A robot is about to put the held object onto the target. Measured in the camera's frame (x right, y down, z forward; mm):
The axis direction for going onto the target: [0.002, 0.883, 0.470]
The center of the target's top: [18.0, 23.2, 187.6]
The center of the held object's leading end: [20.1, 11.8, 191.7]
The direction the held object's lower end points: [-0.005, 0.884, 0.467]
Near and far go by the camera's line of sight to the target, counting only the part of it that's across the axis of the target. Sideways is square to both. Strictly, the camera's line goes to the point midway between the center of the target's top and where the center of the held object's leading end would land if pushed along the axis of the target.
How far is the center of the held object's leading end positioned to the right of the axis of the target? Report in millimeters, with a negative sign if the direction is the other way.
1.1
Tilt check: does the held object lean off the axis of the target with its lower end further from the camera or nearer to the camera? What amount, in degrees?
0°
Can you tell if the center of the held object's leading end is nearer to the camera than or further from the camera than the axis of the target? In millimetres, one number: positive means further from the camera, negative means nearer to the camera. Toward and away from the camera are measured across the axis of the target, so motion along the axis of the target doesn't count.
9.2
